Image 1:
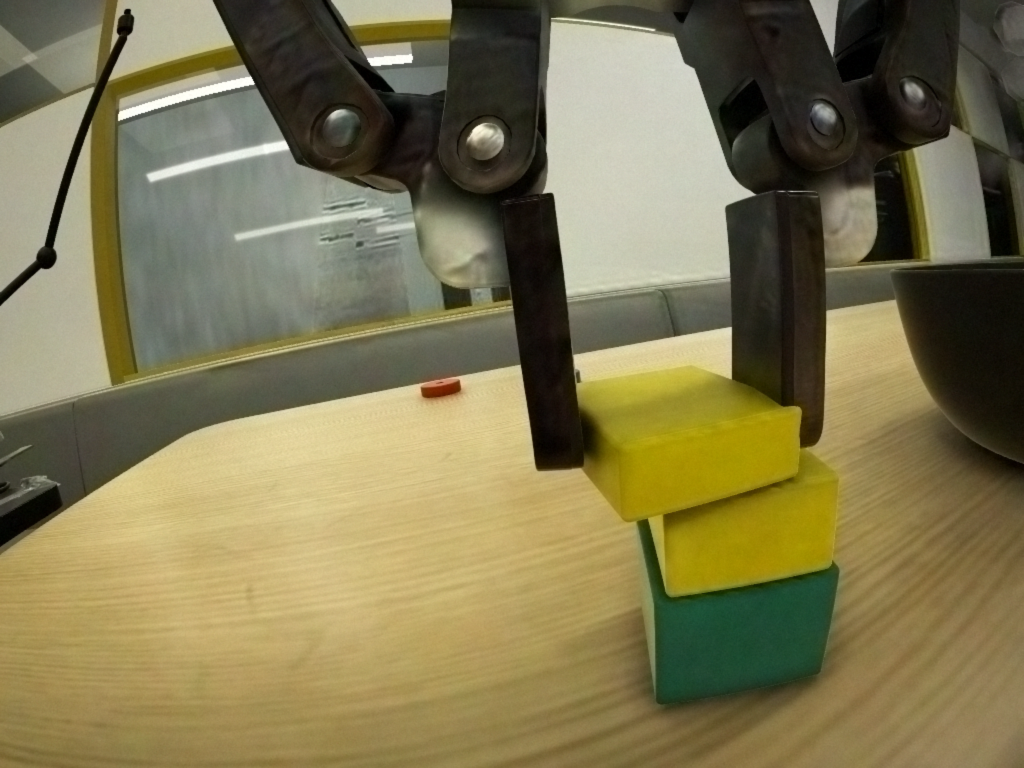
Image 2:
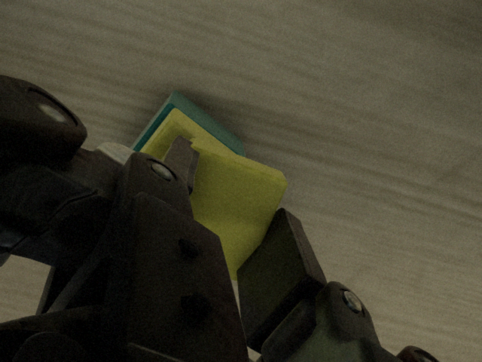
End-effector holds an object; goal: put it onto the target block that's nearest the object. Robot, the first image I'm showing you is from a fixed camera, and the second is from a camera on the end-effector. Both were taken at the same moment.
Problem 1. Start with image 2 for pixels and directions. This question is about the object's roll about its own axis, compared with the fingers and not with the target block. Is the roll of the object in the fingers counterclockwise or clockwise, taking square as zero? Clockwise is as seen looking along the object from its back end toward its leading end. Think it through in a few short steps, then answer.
Across its leading end, its midline runs from [171, 187] to [261, 220]
Square in the fingers, that would run from [177, 177] to [255, 230]
So it's rolled about 15° counterclockwise
So: Counterclockwise

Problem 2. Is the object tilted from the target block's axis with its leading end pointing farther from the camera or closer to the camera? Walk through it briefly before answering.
Leading end at [217, 204]
10 mm back along its center line: [217, 217]
If it were straight, that would be at [217, 220]
The difference has a component of 2.5 px closer to the camera
At about 3.34 px/mm, that's 2.5 / 3.34 = 0.7 mm
Its back end leans asin(0.7 / 10) = 4° that way, so its leading end points farther from the camera
So: Farther

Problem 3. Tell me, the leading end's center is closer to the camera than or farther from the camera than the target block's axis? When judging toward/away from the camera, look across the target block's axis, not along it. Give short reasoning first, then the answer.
Image 2: leading end at [217, 204], target block at [175, 191]
Image 1: leading end at [668, 460], target block at [728, 452]
Let g be the gap along the axis, d the offset away from image 2's camera, and s the offset to the right in image 2
s ≈ 12.2 mm
In image 2 it looks 1.5 mm out along the axis: 0.41 g + 0.91 d - 0.11 s = 1.5
In image 1 it looks -0.8 mm out along the axis: 0.94 g + 0.22 d - 0.26 s = -0.8
Solving: g = 2.0 mm, d = 2.2 mm
So: Farther

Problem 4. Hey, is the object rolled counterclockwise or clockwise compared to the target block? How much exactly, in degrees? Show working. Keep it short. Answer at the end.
Across its leading end, its midline runs from [171, 187] to [261, 220]
Matched to the target block, that would run from [178, 175] to [253, 231]
So it's rolled about 17° counterclockwise
So: 17° counterclockwise

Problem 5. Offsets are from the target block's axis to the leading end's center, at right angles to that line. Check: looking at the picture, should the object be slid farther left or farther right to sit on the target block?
Farther left

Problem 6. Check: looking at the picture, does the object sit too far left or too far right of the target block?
Too far right
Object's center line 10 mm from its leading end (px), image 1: [666, 400]
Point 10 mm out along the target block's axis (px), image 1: [725, 395]
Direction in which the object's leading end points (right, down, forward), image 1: [0.12, 0.97, 0.23]
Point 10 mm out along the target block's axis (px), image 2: [173, 206]
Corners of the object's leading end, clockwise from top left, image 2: [190, 135], [283, 171], [240, 265], [152, 236]
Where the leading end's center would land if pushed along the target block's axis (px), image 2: [217, 201]
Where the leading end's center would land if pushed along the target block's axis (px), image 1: [668, 472]

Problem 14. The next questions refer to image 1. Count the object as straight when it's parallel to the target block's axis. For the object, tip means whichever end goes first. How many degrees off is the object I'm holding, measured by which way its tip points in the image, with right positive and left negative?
-3°

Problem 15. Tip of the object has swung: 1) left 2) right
1
